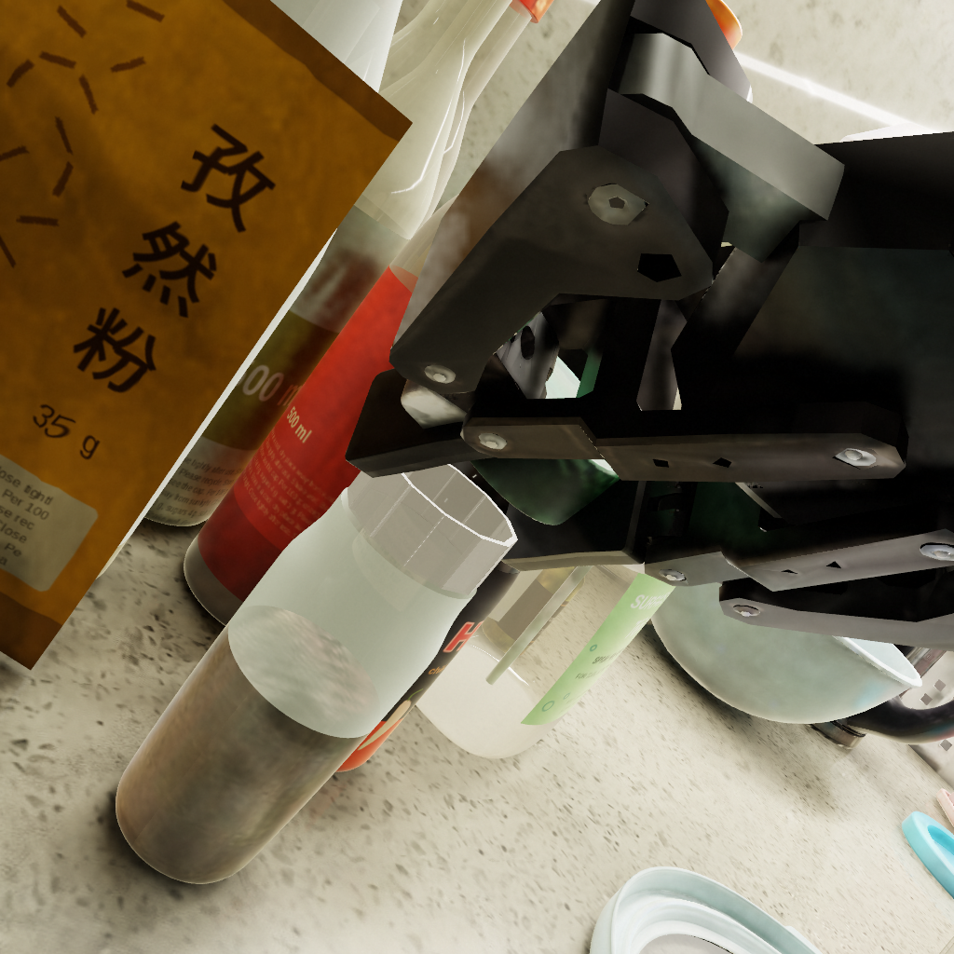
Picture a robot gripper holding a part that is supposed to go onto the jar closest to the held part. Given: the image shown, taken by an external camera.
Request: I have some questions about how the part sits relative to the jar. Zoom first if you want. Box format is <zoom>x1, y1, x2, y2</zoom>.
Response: <zoom>240, 320, 580, 660</zoom>
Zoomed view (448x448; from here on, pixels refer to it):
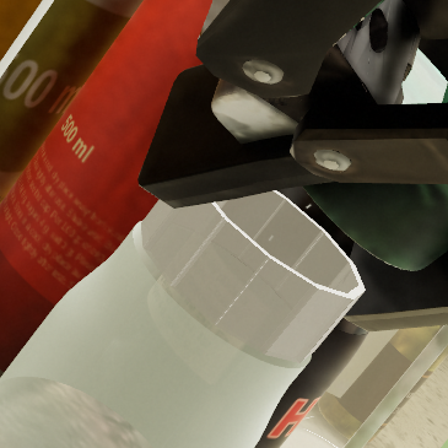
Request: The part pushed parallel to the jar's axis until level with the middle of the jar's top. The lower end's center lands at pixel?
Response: [286, 236]
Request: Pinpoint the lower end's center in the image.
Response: [343, 165]
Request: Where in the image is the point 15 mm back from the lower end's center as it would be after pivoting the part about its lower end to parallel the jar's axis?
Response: [401, 92]
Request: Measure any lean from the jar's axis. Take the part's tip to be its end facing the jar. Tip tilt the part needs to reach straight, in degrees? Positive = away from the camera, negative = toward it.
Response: -9.3°
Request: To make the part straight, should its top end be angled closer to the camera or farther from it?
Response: It should be angled farther from the camera.
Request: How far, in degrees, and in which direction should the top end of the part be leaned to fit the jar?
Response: 10.9° to the left
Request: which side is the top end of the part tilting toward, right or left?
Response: right
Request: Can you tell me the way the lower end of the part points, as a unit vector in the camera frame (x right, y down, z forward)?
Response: [-0.71, 0.59, 0.38]
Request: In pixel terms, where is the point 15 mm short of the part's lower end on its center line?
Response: [413, 107]
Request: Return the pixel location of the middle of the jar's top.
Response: [278, 225]
